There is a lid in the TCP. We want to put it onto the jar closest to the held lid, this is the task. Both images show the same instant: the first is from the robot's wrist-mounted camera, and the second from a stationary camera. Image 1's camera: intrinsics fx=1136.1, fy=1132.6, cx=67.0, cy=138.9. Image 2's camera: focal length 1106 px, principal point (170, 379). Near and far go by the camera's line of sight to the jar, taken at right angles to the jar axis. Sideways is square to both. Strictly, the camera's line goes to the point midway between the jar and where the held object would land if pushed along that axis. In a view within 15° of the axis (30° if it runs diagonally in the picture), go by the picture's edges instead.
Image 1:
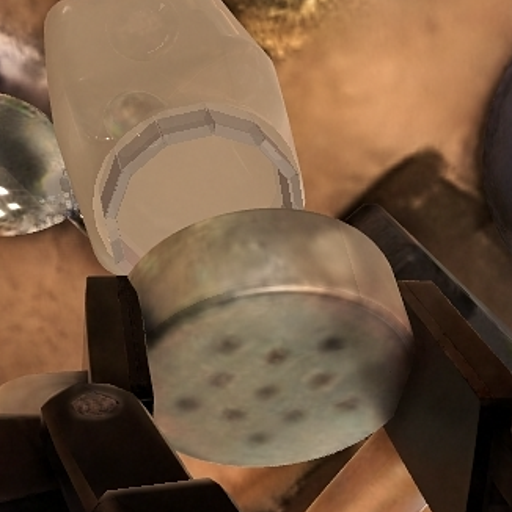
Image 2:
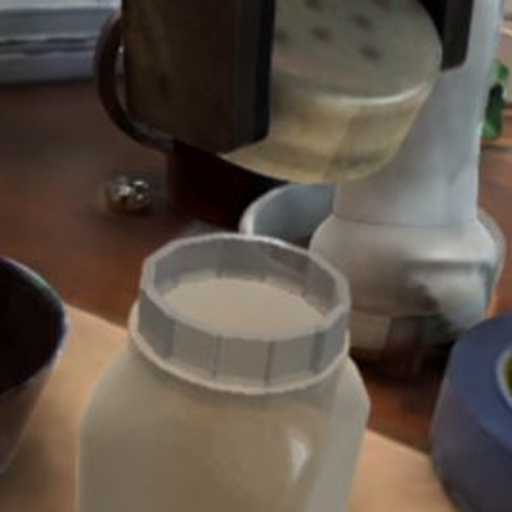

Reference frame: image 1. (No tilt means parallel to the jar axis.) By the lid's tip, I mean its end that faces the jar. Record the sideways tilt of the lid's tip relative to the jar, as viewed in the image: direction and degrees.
Right, 10°
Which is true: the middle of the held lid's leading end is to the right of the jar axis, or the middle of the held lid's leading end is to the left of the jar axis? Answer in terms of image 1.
Right
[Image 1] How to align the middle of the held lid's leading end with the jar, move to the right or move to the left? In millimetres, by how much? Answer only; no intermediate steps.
Left, 2 mm
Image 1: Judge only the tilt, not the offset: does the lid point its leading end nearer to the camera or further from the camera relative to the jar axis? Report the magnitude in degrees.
Nearer, 16°
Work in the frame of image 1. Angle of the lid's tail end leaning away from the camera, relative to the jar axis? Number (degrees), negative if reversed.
16
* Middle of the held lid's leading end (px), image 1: (253, 302)
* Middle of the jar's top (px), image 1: (205, 219)
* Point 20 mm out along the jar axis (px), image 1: (227, 271)
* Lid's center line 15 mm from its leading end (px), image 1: (268, 382)
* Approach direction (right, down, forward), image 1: [-0.06, -0.35, 0.94]
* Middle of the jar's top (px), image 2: (245, 282)
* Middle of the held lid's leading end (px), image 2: (273, 94)
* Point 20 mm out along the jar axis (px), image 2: (260, 170)
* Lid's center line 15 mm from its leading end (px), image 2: (309, 8)
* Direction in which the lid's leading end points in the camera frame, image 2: [-0.26, 0.61, 0.74]
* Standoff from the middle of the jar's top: 32 mm
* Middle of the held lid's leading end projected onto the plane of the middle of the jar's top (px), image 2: (249, 277)
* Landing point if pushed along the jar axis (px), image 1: (215, 216)
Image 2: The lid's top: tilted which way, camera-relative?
Toward the camera.
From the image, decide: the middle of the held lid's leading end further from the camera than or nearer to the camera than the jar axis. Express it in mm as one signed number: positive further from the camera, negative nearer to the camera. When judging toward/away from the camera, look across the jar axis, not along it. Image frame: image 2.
2
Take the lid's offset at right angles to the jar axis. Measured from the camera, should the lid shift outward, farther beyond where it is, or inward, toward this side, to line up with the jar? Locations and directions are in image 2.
Inward
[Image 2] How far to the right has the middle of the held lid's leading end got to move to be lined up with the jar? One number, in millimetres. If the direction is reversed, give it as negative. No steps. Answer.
-1
